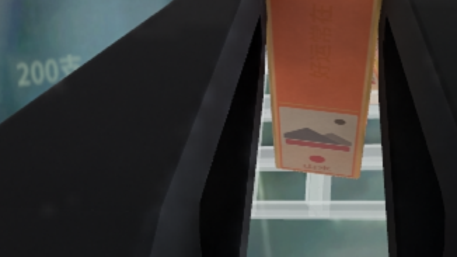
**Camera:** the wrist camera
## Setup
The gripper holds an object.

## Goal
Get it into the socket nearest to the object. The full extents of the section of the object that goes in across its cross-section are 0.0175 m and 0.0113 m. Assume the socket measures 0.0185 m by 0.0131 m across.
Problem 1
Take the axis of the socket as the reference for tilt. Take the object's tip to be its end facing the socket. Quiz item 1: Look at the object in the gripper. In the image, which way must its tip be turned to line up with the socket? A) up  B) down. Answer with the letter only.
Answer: A

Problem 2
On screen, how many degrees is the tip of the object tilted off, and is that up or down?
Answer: 4.2°, down

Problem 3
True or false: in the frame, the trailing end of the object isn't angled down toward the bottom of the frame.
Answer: True

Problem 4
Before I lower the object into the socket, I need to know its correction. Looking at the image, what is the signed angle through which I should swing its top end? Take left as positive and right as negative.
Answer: 13.5°

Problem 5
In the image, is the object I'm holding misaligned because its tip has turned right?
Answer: No

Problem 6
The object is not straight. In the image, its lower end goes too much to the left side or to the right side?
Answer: left

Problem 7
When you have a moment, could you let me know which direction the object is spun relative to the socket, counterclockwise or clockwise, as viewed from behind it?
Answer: Clockwise

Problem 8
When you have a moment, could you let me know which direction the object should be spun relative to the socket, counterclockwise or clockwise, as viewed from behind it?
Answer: Counterclockwise

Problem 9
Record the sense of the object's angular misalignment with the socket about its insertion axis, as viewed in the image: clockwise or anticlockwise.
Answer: clockwise

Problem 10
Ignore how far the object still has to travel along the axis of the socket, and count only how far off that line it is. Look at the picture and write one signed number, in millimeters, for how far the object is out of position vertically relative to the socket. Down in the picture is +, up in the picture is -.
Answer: +4.1 mm

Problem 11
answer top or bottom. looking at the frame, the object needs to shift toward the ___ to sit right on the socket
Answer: top

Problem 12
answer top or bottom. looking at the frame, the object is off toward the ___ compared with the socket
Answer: bottom
